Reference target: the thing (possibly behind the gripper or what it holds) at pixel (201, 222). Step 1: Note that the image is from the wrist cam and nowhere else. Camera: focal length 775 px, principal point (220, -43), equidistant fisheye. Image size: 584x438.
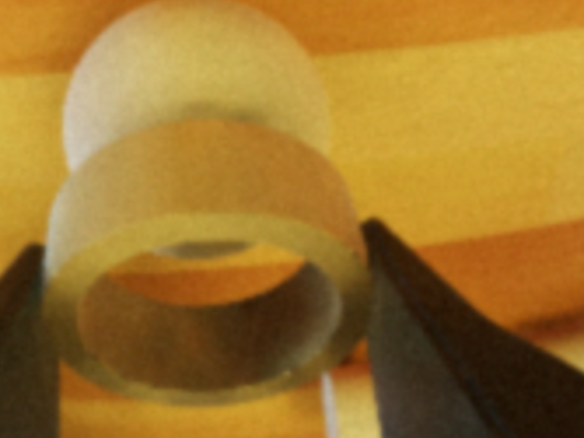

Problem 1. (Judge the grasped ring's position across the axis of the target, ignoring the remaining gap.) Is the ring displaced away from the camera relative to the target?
Yes
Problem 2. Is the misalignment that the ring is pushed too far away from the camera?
Yes
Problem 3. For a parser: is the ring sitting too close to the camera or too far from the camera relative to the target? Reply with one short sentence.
It is too far from the camera.
